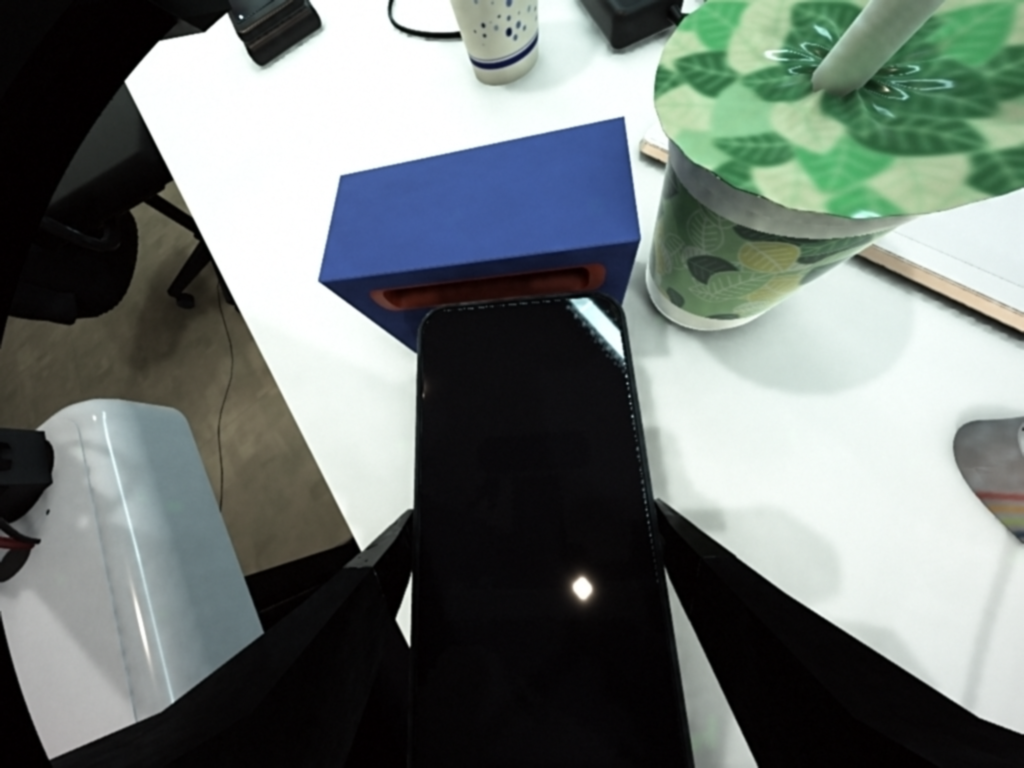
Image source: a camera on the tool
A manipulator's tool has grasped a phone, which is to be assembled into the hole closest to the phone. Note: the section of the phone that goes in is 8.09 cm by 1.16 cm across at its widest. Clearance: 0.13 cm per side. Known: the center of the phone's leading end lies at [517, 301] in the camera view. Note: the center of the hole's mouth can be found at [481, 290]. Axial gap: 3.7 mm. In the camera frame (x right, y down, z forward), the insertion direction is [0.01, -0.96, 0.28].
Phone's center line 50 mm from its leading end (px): [525, 426]
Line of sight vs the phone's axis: 61°
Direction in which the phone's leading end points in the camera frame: [-0.05, -0.97, 0.24]
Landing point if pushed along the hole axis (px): [517, 293]

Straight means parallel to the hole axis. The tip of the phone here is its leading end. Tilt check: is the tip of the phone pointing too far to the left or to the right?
left

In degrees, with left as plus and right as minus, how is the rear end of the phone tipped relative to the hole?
-3°

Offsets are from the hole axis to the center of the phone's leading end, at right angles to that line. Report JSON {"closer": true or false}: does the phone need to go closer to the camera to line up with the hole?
{"closer": true}

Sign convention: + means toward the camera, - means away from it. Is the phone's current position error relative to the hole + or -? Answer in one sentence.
The error is -.

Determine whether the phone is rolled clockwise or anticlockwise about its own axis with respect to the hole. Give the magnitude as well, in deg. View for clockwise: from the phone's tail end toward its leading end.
Clockwise, 6°

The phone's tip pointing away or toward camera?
toward

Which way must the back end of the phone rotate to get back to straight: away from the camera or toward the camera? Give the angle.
Toward the camera, 2°
